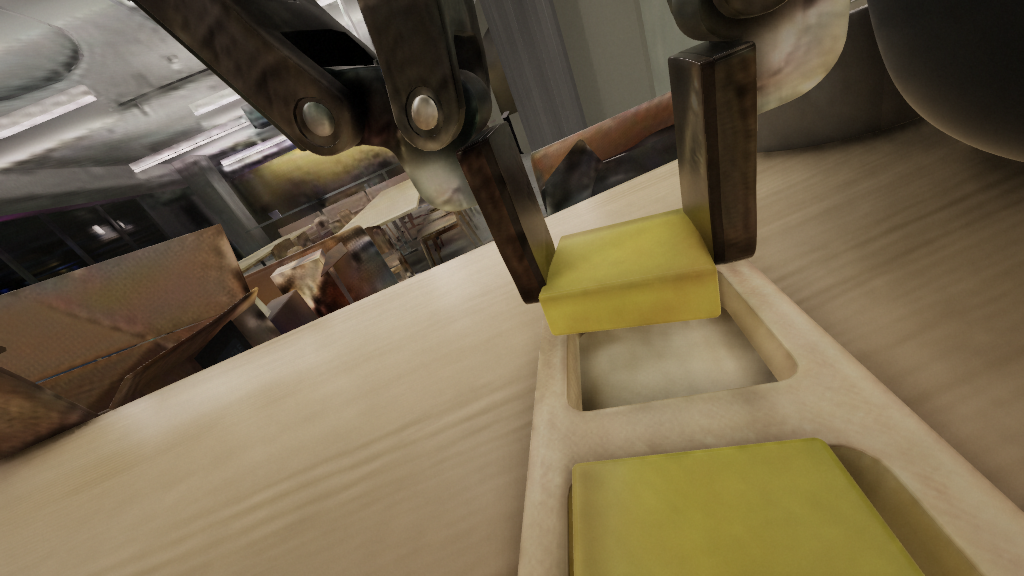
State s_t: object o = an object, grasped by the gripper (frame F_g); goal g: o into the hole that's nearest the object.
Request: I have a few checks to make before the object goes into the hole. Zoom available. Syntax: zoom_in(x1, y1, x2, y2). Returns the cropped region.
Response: zoom_in(500, 156, 920, 576)
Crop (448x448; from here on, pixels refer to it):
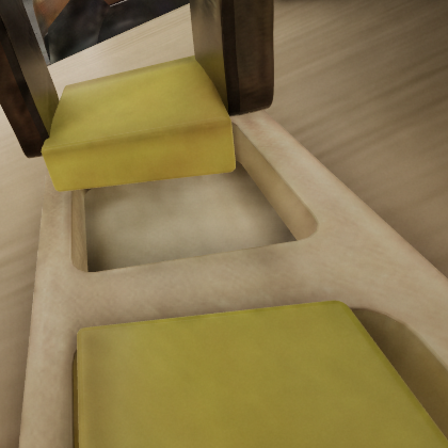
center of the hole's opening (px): (162, 184)
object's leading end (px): (136, 140)
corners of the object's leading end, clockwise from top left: (74, 120), (206, 95), (237, 174), (55, 194)
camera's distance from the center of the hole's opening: 8.3 cm
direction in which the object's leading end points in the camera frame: [0.34, 0.84, 0.43]
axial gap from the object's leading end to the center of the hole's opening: 7 mm
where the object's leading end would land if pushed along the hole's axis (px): (143, 166)
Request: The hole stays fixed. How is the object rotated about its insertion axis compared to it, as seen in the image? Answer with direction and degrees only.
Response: clockwise 8 degrees
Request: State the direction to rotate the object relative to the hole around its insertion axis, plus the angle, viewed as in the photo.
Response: counterclockwise, 8°
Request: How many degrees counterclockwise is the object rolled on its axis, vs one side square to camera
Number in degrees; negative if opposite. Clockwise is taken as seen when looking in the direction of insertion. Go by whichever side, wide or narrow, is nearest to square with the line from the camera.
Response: -6
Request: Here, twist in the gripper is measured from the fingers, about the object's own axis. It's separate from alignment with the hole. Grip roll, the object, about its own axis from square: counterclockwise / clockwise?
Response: clockwise
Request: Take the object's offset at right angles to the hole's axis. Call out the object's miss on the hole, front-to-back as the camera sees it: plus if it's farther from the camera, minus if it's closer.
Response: +8 mm
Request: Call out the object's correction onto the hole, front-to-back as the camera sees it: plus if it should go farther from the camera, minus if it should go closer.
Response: -8 mm
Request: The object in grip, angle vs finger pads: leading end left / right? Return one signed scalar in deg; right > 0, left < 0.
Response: 0
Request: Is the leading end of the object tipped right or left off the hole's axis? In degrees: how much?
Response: left, 1 deg
